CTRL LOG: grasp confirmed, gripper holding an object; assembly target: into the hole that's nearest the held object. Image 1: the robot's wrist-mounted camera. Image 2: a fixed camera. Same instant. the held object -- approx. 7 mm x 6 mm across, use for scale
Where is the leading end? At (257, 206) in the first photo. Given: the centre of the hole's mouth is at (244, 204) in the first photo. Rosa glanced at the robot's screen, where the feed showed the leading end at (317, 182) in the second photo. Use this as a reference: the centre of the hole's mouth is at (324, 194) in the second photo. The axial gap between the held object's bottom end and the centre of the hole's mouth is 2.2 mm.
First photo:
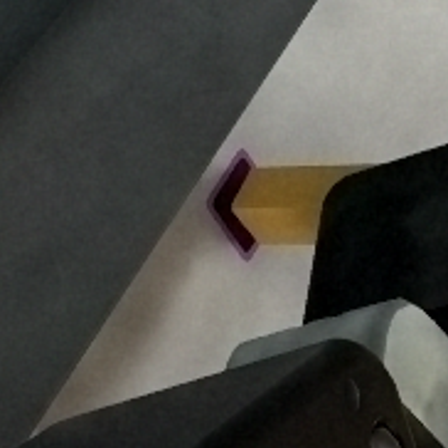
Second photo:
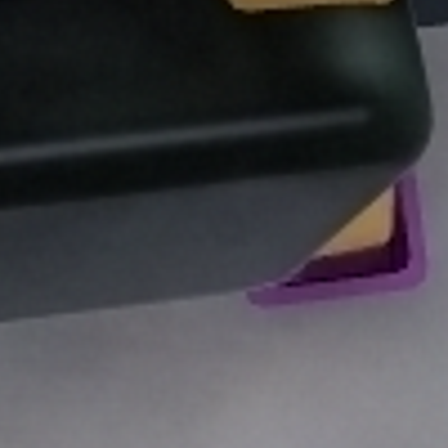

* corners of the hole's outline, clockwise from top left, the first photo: (242, 154), (276, 205), (246, 255), (210, 204)
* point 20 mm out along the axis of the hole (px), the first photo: (378, 204)
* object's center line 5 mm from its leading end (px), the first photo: (289, 205)
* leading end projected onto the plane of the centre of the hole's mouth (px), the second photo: (318, 193)
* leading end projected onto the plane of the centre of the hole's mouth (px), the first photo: (243, 206)
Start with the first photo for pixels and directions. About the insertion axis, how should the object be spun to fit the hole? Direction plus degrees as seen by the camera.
CW 5°
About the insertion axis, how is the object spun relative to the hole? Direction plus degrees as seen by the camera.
CCW 5°
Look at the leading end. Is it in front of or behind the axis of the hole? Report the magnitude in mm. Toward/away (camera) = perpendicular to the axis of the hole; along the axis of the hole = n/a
0 mm
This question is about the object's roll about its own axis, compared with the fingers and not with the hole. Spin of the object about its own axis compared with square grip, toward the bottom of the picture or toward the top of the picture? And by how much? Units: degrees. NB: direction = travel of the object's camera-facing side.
0°
